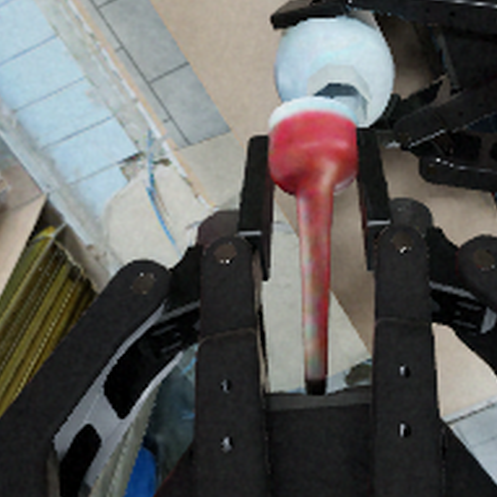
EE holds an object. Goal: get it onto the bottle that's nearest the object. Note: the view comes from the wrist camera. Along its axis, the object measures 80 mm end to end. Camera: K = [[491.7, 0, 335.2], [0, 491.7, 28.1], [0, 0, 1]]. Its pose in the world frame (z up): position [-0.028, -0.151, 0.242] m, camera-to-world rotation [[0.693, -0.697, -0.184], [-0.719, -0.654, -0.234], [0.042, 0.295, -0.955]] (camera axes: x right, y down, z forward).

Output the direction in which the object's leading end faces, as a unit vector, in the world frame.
[0.27, 0.27, -0.92]

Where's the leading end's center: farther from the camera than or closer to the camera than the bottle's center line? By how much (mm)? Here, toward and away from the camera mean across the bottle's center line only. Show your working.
Leading end at (313, 126), bottle at (338, 110)
Gap along the axis ≈ 10.8 mm
Pushed straight on, it lands at (313, 112)
Its miss has a component of 0.2 px farther from the camera
Scale that way ≈ 2.49 px/mm
Offset = 0.2 / 2.49 = 0.1 mm
=> farther, 0.1 mm

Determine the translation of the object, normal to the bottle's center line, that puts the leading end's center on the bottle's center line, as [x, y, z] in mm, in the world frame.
[6.5, -6.2, 0.0]

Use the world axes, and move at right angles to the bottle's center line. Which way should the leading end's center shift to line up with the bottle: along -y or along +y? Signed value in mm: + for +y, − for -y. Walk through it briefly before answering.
Move right ≈ 9.0 mm, along [0.72, -0.69, 0.00]
Move farther from the camera ≈ -0.1 mm, along [-0.69, -0.72, 0.00]
y: 9.0 × -0.69 + -0.1 × -0.72 = -6.1 mm
=> -6.1

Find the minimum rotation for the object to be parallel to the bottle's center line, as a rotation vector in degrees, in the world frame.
[-16, 16, 0]

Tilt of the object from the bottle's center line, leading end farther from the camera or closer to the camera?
closer

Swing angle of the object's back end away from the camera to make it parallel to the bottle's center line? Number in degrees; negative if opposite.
-22

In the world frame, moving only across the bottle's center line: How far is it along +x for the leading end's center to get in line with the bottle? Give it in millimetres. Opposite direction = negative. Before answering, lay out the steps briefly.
Move right ≈ 9.0 mm, along [0.72, -0.69, 0.00]
Move farther from the camera ≈ -0.1 mm, along [-0.69, -0.72, 0.00]
x: 9.0 × 0.72 + -0.1 × -0.69 = 6.5 mm
=> 6.5
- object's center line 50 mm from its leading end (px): (316, 275)
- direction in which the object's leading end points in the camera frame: [-0.05, -0.64, 0.77]
